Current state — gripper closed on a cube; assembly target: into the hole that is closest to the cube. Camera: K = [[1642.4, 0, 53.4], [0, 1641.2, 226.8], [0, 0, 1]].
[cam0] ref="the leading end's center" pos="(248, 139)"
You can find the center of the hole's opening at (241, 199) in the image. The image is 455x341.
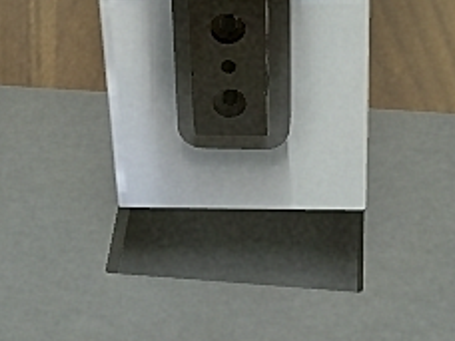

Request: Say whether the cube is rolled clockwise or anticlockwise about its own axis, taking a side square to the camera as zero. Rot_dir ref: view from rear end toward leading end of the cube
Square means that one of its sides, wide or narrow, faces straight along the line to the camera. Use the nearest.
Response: Clockwise
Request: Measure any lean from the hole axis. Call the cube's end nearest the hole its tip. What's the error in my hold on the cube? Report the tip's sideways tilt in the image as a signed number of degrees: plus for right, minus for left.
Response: 4°
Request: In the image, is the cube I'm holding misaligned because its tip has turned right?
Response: Yes
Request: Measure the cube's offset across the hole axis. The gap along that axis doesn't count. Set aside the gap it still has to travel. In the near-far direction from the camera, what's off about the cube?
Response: It's too far from the camera.
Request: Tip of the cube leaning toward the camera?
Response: Yes
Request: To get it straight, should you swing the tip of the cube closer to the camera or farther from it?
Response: farther
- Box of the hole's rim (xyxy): [104, 118, 365, 292]
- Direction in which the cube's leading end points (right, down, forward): [0.10, 0.81, 0.58]
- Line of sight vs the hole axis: 52°
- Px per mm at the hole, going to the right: 4.6
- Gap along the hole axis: 8 mm
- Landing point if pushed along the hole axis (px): (247, 169)
